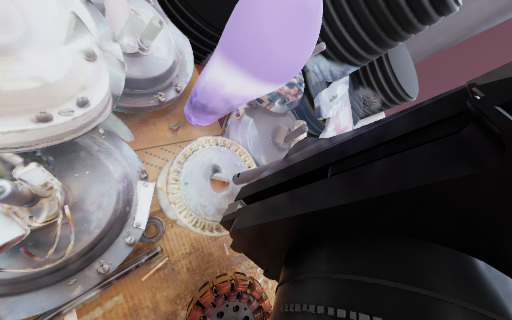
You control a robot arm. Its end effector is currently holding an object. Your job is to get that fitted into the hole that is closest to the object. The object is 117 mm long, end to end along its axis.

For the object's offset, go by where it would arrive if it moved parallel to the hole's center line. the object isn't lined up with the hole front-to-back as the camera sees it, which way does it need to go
forward, toward the camera

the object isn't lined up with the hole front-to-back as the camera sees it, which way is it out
back, away from the camera
